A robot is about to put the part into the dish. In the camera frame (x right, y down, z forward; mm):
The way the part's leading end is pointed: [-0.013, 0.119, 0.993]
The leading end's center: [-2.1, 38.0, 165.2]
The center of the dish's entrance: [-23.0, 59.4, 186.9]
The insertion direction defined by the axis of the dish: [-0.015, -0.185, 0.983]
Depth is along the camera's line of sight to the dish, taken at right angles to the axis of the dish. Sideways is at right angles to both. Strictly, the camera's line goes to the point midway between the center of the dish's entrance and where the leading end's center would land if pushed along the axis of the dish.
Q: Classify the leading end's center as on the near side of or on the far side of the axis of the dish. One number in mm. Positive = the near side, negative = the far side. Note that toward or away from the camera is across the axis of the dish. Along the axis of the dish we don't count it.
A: 27
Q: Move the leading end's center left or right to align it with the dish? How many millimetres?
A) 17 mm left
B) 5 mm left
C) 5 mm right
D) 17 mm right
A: A
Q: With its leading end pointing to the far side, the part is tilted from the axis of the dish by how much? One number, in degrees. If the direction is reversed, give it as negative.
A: 17
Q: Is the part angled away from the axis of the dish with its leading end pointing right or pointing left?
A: right
